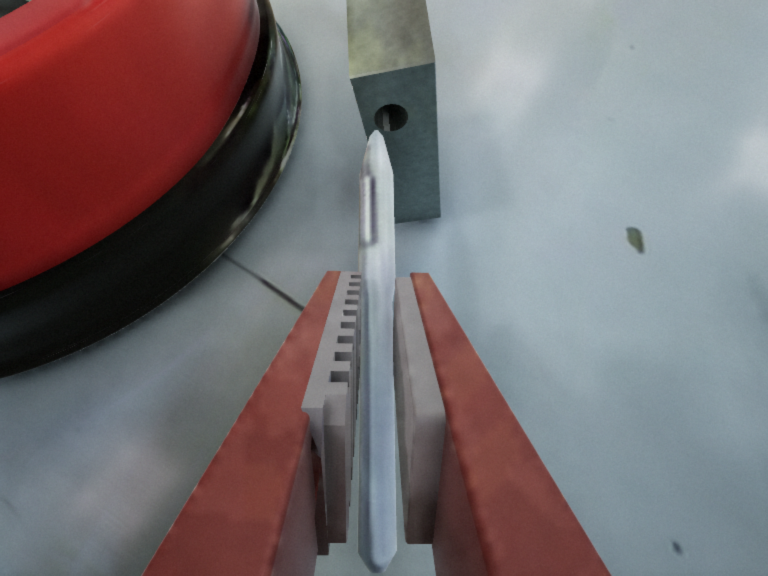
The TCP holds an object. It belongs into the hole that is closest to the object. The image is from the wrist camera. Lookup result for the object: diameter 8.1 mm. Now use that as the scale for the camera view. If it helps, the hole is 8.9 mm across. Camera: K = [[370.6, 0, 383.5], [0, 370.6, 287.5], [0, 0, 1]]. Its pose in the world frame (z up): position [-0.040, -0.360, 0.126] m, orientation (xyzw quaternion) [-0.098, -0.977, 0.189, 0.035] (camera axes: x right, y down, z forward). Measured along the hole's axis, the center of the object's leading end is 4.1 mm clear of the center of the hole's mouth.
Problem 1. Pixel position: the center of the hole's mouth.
(391, 118)
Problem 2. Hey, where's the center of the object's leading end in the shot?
(376, 131)
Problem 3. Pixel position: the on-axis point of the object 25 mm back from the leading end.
(376, 214)
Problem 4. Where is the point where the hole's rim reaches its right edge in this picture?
(408, 116)
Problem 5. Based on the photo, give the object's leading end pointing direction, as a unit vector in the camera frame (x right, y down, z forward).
[-0.01, -0.93, 0.37]
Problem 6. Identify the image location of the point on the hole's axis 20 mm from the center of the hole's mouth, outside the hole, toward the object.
(396, 180)
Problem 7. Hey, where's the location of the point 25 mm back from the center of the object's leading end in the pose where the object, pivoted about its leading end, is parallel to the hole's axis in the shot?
(382, 213)
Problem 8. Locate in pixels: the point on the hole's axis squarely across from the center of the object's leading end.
(392, 130)
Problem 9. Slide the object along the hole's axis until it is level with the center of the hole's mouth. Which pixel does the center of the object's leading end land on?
(375, 119)
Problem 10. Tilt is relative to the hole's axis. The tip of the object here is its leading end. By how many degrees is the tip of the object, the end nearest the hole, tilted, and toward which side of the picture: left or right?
3° to the right
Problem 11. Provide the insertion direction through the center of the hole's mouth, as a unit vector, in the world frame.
[-0.14, -0.99, 0.00]
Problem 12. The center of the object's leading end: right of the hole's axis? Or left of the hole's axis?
left
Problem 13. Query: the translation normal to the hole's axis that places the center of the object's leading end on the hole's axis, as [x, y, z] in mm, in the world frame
[-4.0, 0.6, 0.2]
